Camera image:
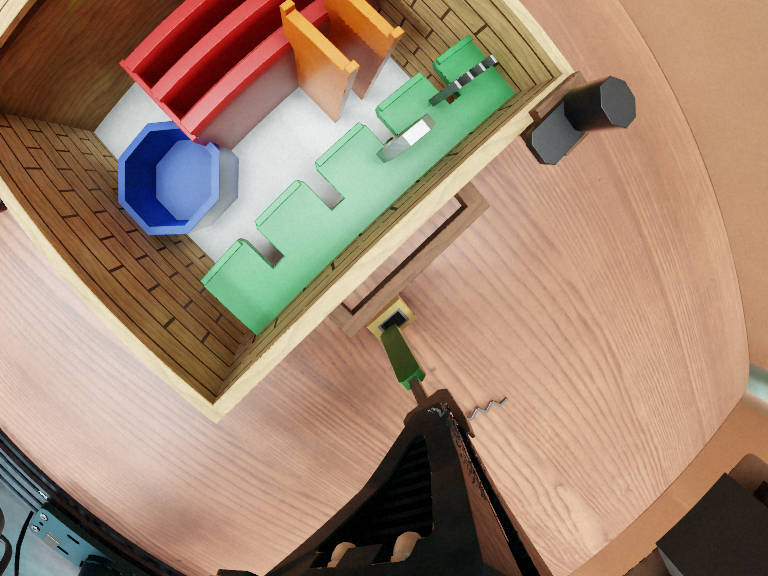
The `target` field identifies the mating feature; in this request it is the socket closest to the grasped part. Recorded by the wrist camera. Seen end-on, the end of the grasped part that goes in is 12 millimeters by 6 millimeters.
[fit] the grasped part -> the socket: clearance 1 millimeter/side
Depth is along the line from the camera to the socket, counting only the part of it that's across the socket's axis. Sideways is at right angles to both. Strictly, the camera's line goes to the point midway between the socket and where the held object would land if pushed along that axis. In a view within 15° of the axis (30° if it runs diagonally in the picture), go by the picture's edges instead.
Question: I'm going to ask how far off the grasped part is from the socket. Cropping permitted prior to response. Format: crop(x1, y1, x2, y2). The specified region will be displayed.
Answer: crop(330, 270, 430, 370)
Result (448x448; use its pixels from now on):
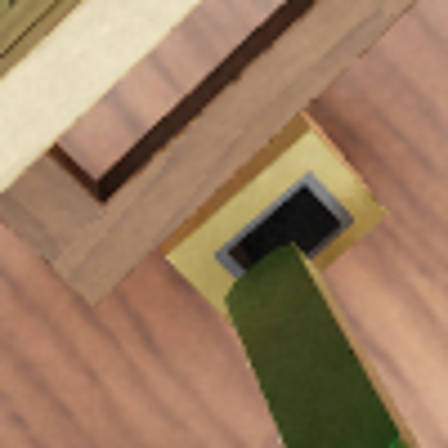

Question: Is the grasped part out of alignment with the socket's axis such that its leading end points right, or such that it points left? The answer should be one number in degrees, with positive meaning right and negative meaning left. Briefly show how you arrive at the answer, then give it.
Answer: Leading end at (268, 280)
30 mm back along its center line: (312, 370)
If it were straight, that would be at (316, 370)
The difference has a component of 3.2 px left
At about 8.59 px/mm, that's 3.2 / 8.59 = 0.4 mm
Its back end leans asin(0.4 / 30) = 1° that way, so its leading end points right
Answer: 1

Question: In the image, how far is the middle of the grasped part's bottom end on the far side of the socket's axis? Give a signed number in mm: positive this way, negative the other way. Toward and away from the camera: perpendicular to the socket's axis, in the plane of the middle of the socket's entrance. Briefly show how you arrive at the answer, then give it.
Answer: Leading end at (268, 280), socket at (284, 237)
Gap along the axis ≈ 5.8 mm
Pushed straight in, it lands at (260, 265)
Its miss has a component of 11.7 px farther from the camera
Scale that way ≈ 6.8 px/mm
Offset = 11.7 / 6.8 = 1.7 mm
Answer: 1.7

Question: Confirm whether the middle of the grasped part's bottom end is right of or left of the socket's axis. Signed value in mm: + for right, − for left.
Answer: -4.7
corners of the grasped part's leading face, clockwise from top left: (225, 288), (283, 240), (311, 272), (253, 319)
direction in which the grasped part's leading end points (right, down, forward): [-0.16, -0.24, 0.96]
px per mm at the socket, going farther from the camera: 6.8
